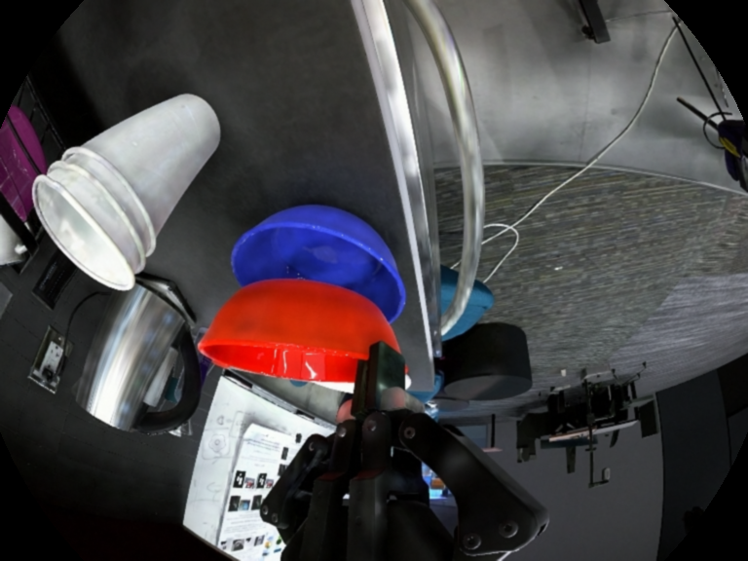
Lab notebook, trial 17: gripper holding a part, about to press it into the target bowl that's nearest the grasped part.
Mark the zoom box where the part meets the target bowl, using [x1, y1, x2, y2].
[200, 80, 490, 370]
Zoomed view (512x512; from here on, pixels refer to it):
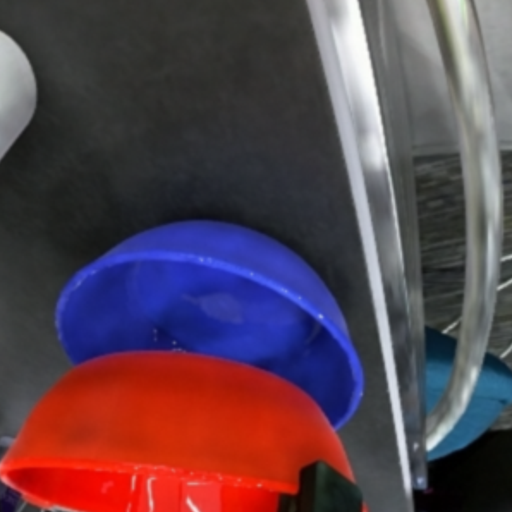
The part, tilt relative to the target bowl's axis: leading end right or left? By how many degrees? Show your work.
Leading end at [190, 404]
30 mm back along its center line: [183, 476]
If it were straight, that would be at [171, 471]
The difference has a component of 13.2 px right
At about 2.6 px/mm, that's 13.2 / 2.6 = 5.1 mm
Its tail end leans asin(5.1 / 30) = 10° that way, so its leading end points left
Answer: left, 10°
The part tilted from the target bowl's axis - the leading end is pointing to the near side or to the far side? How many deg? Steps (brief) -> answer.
If it were straight, the part would be seen about 62° from end-on
It's seen about 70° from end-on
Its tail end leans 70 - 62 = 8° to the far side, so its leading end points to the near side
Answer: near side, 8°
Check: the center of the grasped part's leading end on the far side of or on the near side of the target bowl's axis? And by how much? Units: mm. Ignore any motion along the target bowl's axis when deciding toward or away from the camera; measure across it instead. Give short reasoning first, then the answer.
Leading end at [190, 404], target bowl at [201, 375]
Gap along the axis ≈ 18.6 mm
Pushed straight in, it lands at [202, 367]
Its miss has a component of 7.7 px to the near side
Scale that way ≈ 1.21 px/mm
Offset = 7.7 / 1.21 = 6.4 mm
Answer: near side, 6.4 mm
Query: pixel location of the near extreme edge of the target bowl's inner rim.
[234, 274]
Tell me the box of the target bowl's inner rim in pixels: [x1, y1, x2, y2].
[61, 260, 353, 447]
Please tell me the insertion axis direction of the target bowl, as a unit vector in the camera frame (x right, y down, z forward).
[0.14, -0.79, 0.60]
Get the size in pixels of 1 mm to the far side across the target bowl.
1.2
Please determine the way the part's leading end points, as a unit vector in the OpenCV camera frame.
[0.02, -0.89, 0.45]
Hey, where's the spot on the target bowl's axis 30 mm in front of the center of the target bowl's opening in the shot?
[182, 435]
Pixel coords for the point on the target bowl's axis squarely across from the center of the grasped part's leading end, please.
[190, 411]
